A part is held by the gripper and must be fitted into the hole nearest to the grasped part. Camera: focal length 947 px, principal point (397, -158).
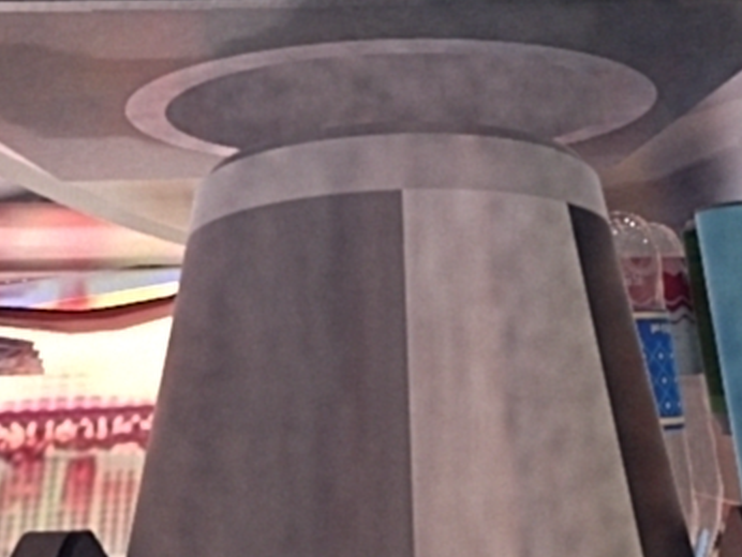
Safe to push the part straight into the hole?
No. Tilt the part's tail end 6 degrees to the far side, pivoting on its leading end. Move the part 0.7 mm to the near side. Then slide it straight in.

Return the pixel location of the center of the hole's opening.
(392, 116)

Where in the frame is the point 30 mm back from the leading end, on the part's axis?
(405, 455)

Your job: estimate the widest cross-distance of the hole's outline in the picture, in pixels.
452 px

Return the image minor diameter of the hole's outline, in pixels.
106 px

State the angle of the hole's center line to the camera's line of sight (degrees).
77 degrees

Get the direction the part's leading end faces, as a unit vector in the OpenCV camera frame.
[-0.03, -0.82, 0.57]

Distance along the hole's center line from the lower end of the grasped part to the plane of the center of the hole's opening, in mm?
8.4 mm

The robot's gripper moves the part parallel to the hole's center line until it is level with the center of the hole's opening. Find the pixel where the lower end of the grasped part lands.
(395, 118)

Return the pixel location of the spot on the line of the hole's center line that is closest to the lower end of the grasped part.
(394, 182)
